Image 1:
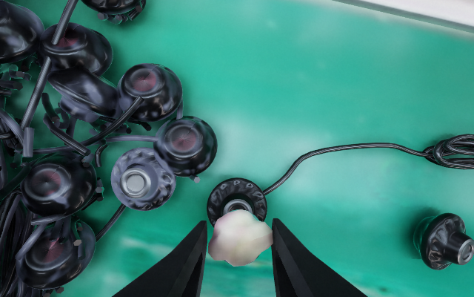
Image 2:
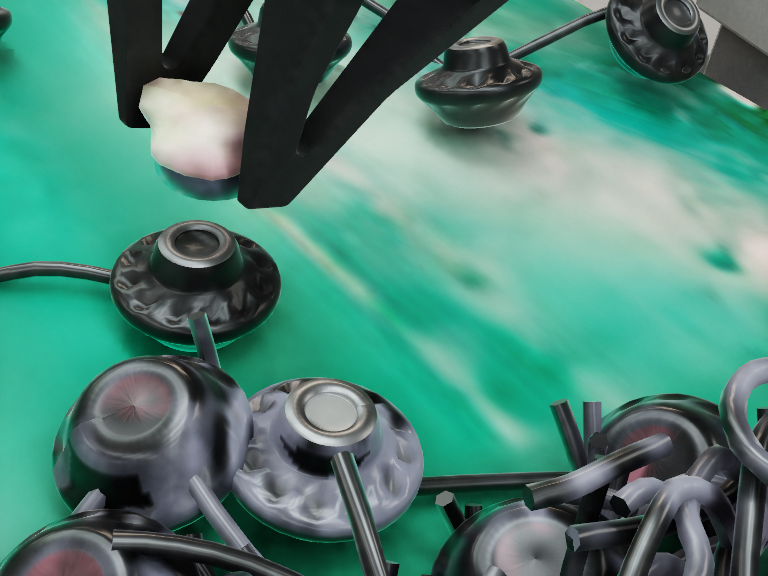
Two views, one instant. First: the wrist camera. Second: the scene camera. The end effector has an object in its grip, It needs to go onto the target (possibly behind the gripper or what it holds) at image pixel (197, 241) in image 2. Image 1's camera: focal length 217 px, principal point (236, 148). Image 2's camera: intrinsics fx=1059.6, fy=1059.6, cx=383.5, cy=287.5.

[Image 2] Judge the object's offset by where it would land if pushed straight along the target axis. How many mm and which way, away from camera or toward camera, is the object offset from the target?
2.8 mm away from the camera.

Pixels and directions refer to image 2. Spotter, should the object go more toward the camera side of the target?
Yes

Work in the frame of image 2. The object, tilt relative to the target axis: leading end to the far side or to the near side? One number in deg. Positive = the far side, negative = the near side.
4.8

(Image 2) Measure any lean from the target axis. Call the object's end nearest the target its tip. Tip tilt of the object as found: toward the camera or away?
As found, the tip is tilted 4.8° away from the camera.
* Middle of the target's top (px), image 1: (237, 213)
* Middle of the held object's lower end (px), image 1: (239, 233)
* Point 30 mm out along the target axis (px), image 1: (240, 234)
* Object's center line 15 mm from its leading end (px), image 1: (238, 245)
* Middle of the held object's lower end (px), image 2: (211, 164)
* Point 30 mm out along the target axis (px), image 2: (198, 131)
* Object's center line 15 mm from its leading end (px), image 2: (212, 109)
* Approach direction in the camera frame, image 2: [-0.12, 0.76, 0.64]
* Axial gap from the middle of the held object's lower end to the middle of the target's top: 19.8 mm
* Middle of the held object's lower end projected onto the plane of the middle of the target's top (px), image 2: (210, 234)
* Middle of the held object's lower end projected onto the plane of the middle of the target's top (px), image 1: (237, 220)
